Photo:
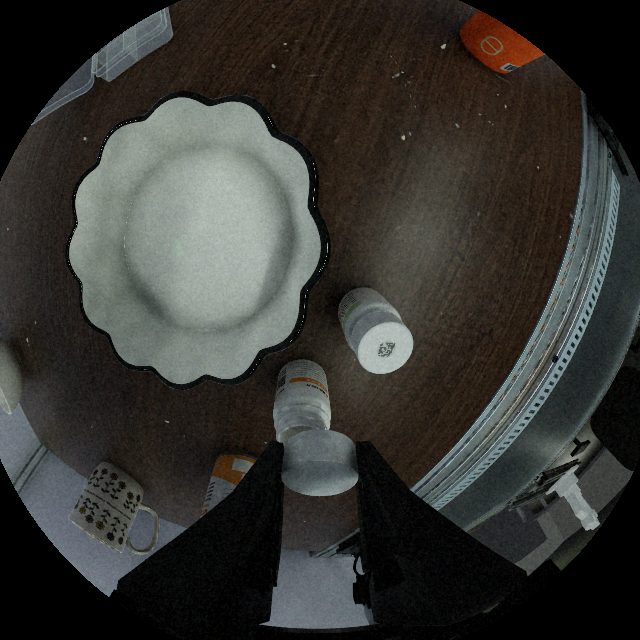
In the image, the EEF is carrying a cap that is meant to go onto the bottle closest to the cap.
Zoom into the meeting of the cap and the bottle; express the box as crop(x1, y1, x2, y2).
crop(210, 330, 400, 520)
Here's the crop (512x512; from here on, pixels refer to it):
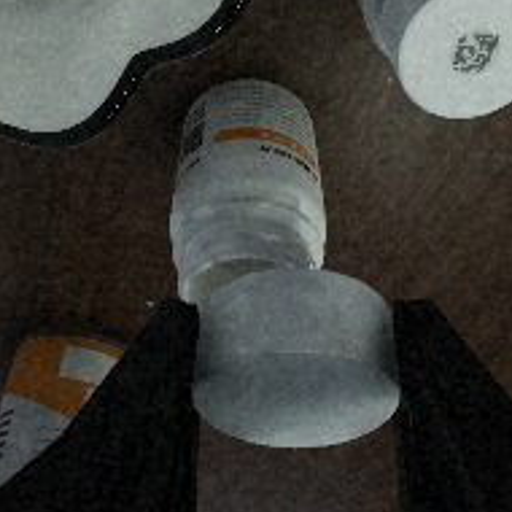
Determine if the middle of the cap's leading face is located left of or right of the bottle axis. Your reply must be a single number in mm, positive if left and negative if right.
-8
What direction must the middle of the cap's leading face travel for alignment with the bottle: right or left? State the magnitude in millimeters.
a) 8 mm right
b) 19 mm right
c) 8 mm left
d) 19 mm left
c
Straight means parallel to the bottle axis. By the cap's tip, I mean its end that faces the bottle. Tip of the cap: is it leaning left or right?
Right.
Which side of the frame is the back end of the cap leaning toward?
Left
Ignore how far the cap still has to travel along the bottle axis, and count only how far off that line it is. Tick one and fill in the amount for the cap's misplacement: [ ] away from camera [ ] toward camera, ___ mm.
Toward camera, 13 mm
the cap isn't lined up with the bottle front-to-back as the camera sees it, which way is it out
forward, toward the camera
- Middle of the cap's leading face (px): (296, 327)
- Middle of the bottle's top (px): (248, 298)
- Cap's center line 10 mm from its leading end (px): (296, 379)
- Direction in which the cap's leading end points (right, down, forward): [0.00, -0.38, 0.93]
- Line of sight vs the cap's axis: 53.6°
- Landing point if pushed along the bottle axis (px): (290, 251)
